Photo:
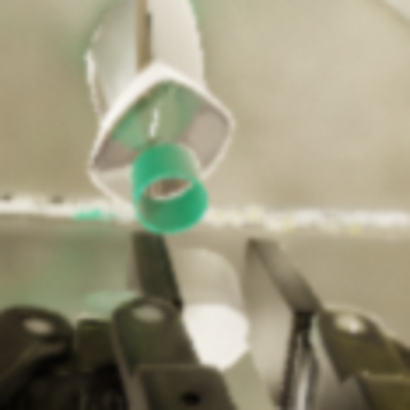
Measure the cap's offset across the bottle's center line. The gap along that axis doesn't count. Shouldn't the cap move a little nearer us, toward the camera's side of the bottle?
Yes

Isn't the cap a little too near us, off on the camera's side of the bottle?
No
